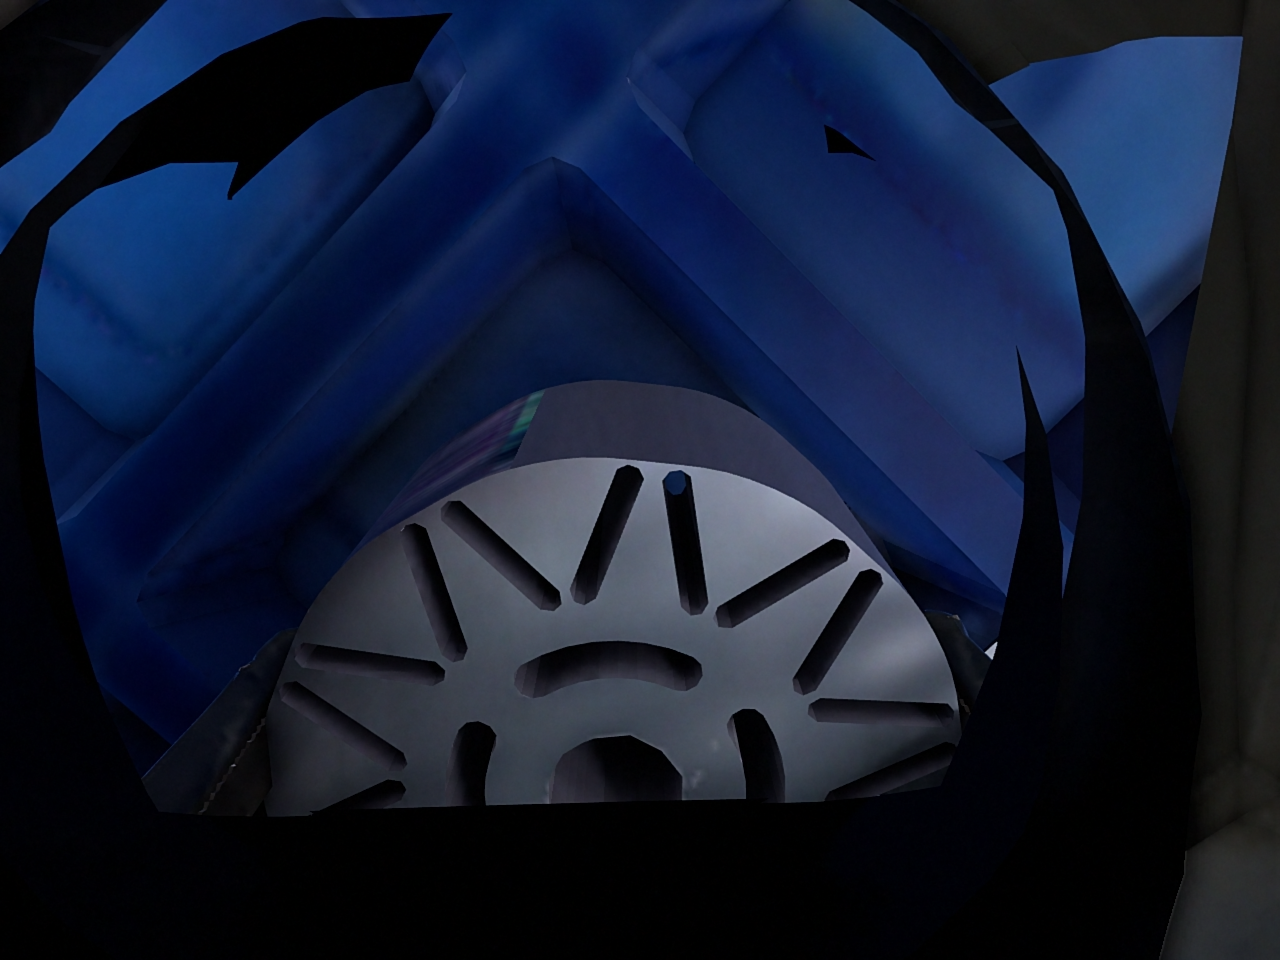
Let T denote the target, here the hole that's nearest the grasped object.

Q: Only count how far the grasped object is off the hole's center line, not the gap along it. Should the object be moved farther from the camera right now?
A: Yes

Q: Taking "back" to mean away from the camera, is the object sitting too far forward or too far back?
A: too far forward

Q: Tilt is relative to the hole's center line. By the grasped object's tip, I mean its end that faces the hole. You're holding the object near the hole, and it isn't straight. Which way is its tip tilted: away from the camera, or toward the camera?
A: toward

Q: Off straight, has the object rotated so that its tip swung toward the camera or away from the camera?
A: Toward the camera

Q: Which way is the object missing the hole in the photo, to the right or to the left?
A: It's missing it to the right.

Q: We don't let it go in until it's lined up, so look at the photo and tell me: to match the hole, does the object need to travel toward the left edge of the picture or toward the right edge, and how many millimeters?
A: Toward the left edge, 6.7 mm
